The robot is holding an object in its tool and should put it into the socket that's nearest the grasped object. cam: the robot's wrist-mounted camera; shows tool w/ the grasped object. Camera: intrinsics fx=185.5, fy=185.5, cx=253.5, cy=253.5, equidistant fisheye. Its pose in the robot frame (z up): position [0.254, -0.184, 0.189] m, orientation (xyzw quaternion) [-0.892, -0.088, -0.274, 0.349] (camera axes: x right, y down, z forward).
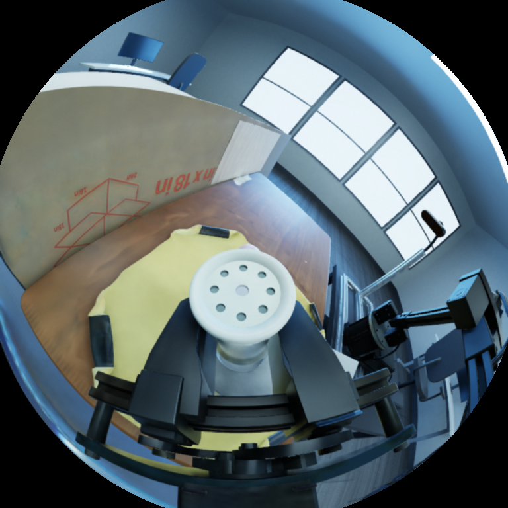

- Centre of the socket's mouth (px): (241,345)
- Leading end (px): (242,337)
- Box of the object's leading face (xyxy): [213, 311, 272, 365]
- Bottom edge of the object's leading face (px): (242,365)
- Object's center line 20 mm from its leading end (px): (242,324)
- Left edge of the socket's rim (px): (214,344)
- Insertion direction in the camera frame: [-0.07, 0.63, 0.77]
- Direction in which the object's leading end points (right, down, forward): [-0.05, 0.66, 0.75]
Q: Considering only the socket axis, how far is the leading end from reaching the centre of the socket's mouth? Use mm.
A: Hard to tell when looking along the axis: probably 12 to 25 mm. A look from the side would help.
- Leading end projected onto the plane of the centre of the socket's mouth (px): (242,345)
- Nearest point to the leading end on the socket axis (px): (242,337)
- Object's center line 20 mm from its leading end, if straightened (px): (243,326)
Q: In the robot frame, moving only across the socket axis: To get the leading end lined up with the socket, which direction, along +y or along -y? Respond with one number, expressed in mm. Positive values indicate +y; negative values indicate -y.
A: -0.3
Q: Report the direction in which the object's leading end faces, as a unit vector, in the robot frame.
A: [0.51, 0.02, -0.86]
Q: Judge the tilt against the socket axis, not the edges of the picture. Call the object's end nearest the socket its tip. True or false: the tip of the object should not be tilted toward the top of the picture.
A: False
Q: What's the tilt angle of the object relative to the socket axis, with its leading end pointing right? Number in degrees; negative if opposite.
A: 1
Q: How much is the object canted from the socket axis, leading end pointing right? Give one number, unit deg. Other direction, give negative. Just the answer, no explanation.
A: 1
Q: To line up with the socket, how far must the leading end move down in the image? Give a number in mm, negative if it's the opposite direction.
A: 0.3
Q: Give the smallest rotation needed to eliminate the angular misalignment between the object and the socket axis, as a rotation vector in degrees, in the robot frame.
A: [2, 1, 1]
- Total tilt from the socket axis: 2 deg
